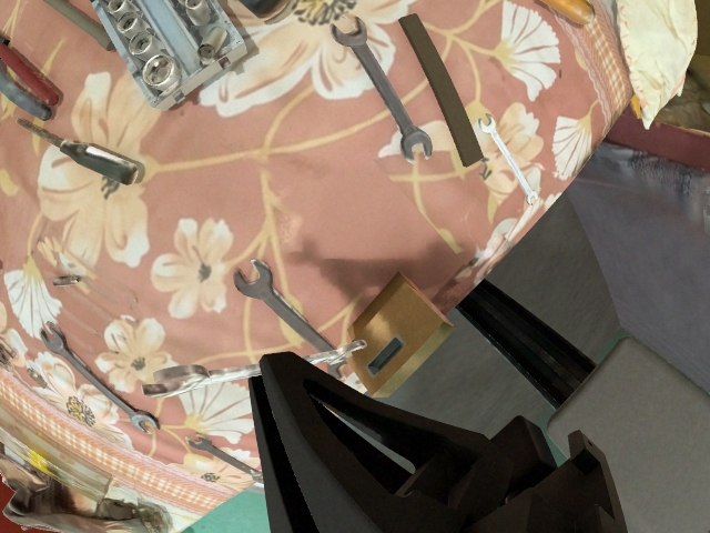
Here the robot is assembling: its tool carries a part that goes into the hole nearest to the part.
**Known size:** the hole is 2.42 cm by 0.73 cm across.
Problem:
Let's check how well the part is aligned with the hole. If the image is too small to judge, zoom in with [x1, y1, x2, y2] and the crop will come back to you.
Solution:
[270, 270, 420, 420]
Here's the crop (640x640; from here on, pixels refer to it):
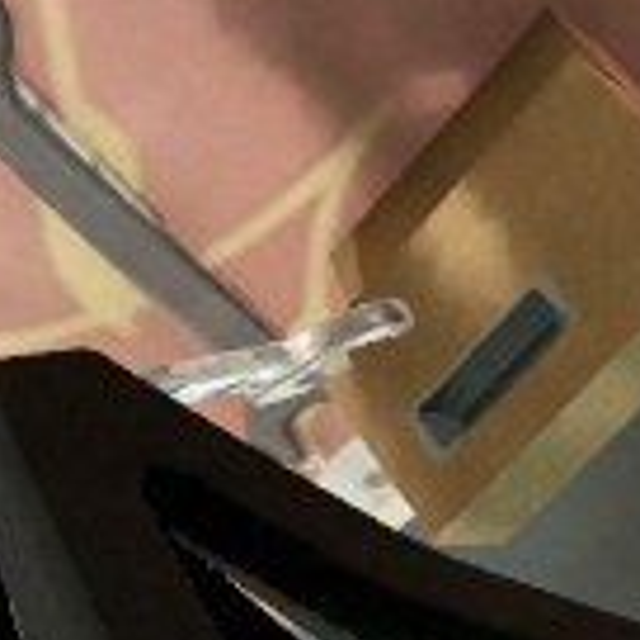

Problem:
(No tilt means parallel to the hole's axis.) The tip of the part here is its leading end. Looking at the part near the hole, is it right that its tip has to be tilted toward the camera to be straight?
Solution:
Yes

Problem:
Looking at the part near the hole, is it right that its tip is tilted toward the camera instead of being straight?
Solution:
No

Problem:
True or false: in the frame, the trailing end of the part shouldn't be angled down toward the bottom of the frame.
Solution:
True

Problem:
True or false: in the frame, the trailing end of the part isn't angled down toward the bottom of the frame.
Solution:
False

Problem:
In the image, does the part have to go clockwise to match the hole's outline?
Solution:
No.

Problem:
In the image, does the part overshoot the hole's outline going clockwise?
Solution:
Yes.
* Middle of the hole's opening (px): (489, 369)
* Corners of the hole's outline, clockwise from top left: (534, 284), (568, 323), (443, 452), (414, 412)
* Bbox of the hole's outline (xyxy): [414, 284, 568, 452]
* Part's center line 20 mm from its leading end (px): (269, 365)
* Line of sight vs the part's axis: 33°
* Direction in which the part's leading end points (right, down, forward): [0.53, 0.10, 0.84]
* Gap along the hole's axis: 26.2 mm
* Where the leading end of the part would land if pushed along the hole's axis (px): (486, 368)
